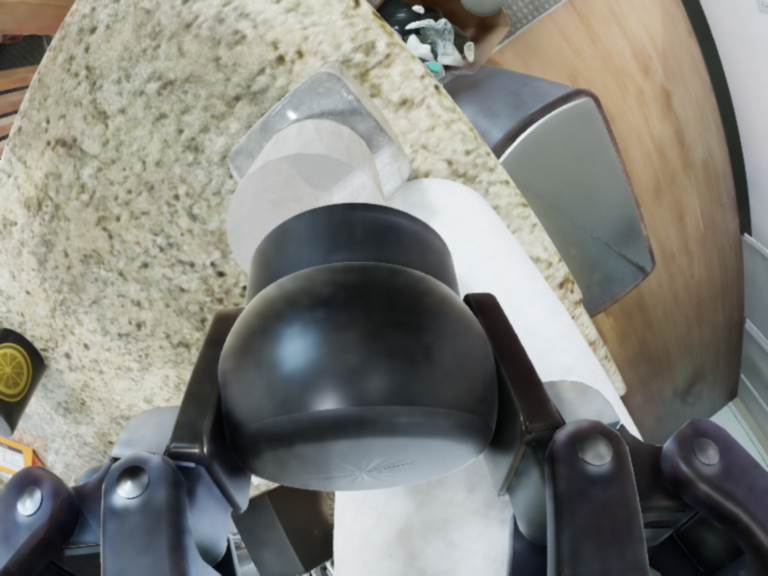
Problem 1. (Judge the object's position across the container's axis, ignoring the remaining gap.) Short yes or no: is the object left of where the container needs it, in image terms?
No
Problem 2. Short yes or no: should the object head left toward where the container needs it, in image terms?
Yes
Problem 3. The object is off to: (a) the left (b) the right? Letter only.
b
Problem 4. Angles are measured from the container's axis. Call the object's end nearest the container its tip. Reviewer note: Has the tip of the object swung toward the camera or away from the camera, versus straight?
The tip has swung 14° toward the camera.
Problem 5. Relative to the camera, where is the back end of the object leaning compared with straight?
Away from the camera
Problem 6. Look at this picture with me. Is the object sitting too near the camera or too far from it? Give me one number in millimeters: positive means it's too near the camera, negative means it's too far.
-6 mm
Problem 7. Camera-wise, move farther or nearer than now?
Nearer
